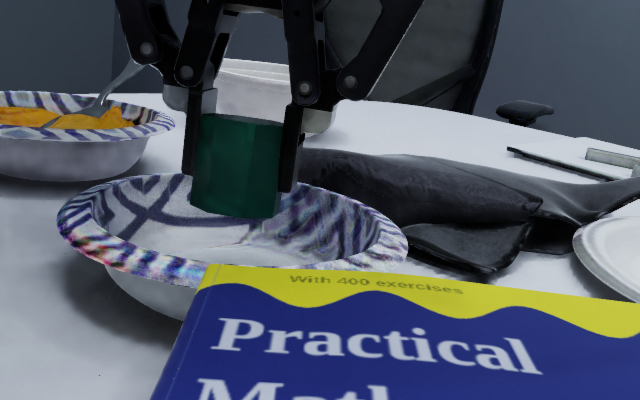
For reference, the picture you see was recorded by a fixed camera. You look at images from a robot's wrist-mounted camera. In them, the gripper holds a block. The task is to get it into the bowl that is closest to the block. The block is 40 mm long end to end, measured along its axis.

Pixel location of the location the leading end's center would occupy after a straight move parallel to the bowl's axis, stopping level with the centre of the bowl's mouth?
[234, 215]
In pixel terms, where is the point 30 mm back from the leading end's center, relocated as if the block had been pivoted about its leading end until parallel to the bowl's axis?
[241, 142]
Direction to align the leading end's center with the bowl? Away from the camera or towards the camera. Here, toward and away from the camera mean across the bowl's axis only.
Away
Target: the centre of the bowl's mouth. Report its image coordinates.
[240, 211]
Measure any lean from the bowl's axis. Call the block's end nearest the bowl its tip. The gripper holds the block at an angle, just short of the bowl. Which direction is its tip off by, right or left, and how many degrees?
Left, 1.7 degrees
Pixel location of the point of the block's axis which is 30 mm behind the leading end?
[243, 141]
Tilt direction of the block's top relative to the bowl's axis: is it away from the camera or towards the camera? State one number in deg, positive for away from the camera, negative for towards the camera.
7.3
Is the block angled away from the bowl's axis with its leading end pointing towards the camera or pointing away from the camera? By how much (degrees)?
Towards, 7.3°
